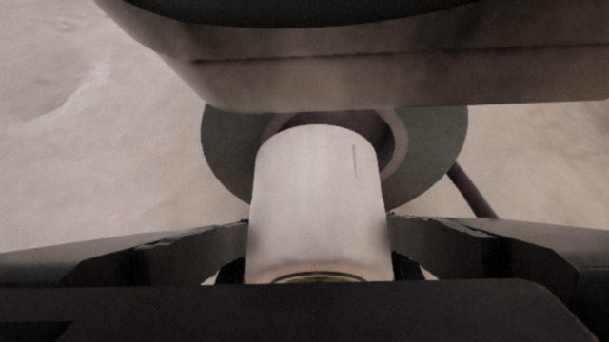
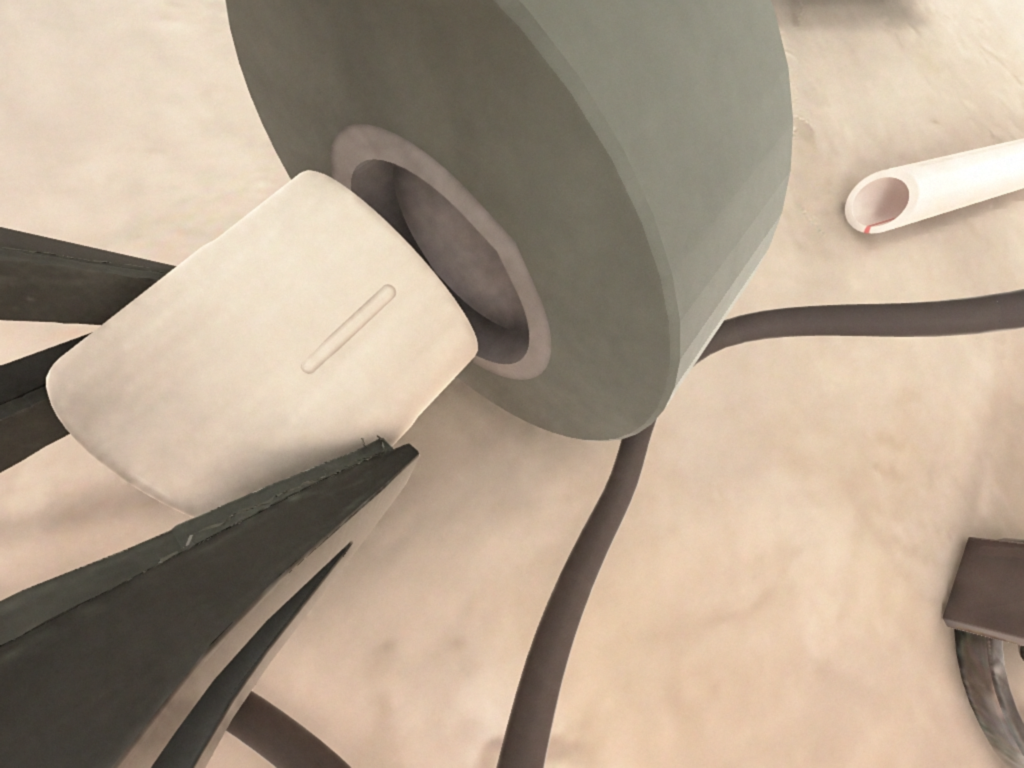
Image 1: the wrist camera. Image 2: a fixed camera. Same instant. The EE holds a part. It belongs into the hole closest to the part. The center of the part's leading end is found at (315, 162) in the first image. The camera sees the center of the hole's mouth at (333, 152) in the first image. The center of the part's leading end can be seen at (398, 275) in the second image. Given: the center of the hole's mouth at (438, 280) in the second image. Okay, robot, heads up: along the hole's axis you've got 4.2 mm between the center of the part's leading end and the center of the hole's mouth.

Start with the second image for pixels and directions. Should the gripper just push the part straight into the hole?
No. Tilt the part's back end 3 deg toward the top of the picture and 7 deg to the near side, pivoting on its leading end. Move the part 5.3 mm toward the bottom of the picture and 3.3 mm to the near side. Then slide it straight in.
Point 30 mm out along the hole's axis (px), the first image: (339, 224)
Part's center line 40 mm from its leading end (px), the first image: (318, 275)
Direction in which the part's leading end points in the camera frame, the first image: [0.00, -0.83, 0.55]
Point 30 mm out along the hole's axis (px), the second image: (310, 392)
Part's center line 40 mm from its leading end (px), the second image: (225, 436)
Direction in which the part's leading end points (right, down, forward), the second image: [0.65, -0.73, 0.21]
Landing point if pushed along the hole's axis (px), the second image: (414, 262)
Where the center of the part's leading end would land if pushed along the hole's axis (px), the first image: (315, 153)
